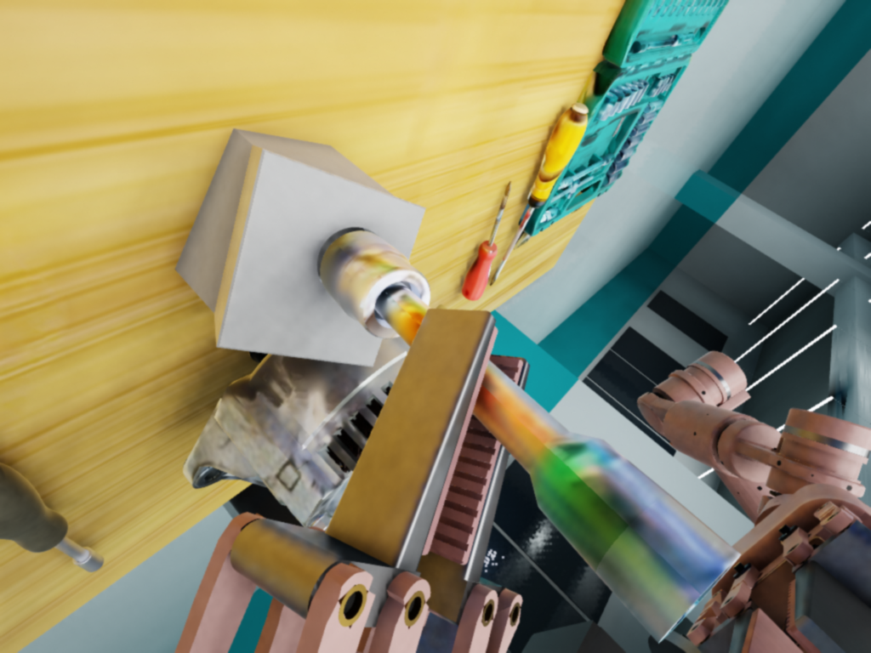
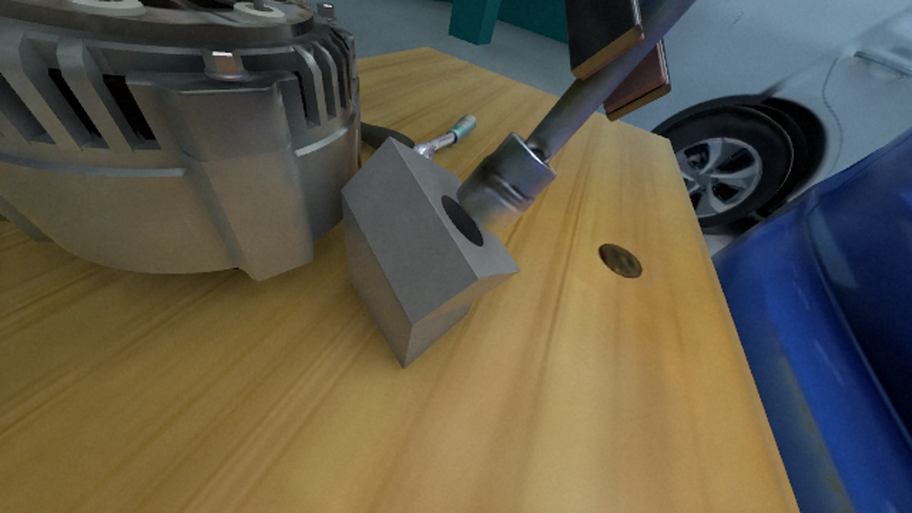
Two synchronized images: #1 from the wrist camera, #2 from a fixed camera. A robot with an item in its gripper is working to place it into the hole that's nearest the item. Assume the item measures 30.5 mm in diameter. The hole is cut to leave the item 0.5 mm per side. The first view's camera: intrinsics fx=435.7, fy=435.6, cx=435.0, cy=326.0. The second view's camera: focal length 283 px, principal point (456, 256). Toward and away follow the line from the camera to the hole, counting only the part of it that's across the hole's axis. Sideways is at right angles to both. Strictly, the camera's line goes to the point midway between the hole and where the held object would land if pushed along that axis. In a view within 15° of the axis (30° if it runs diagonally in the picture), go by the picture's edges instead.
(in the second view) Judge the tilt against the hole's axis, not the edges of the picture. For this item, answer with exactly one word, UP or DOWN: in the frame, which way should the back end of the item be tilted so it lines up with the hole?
DOWN

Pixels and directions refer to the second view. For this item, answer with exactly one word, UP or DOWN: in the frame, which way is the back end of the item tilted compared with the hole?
UP

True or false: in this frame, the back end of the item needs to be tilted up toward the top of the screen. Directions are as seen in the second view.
False

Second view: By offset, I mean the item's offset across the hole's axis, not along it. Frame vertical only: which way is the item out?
Toward the bottom

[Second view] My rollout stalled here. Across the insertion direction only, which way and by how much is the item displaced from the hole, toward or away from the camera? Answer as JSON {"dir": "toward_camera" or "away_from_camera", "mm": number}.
{"dir": "away_from_camera", "mm": 2}

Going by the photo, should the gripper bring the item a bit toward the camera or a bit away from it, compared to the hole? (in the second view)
A bit toward the camera, 2 mm.

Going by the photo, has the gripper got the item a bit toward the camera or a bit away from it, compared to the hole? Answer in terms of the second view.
A bit away from the camera, 2 mm.

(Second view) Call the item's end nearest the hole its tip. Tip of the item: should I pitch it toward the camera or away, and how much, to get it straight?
Toward, 7°

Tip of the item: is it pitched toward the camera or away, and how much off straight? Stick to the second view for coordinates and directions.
Away, 7°
